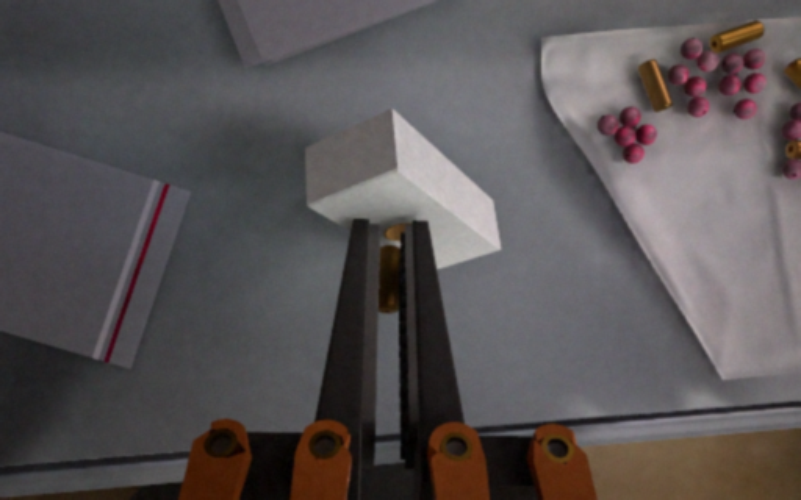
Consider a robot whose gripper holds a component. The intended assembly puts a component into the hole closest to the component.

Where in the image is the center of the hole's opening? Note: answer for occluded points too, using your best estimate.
(404, 232)
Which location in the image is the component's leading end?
(390, 248)
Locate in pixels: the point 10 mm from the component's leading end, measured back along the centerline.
(388, 280)
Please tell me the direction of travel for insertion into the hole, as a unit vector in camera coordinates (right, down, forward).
[-0.08, -0.91, 0.41]
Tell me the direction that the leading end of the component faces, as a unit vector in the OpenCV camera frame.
[0.06, -0.94, 0.34]
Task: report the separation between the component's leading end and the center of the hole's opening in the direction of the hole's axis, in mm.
3.5 mm
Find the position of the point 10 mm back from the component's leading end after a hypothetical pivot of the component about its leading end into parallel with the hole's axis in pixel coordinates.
(393, 279)
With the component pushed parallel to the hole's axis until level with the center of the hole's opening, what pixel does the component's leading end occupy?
(389, 237)
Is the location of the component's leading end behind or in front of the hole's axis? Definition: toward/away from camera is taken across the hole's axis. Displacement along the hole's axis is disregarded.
behind
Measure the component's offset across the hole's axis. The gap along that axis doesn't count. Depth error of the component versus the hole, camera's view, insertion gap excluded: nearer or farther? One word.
farther
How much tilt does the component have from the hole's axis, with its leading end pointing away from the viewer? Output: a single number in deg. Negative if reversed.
-4
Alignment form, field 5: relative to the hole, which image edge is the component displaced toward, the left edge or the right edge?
Left edge
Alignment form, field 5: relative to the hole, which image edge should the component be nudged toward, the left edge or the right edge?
Right edge
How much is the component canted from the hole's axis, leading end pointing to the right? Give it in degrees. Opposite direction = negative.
8
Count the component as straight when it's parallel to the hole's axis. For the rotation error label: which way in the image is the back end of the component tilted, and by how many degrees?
Left, 8°
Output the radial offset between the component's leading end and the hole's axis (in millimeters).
5.5 mm
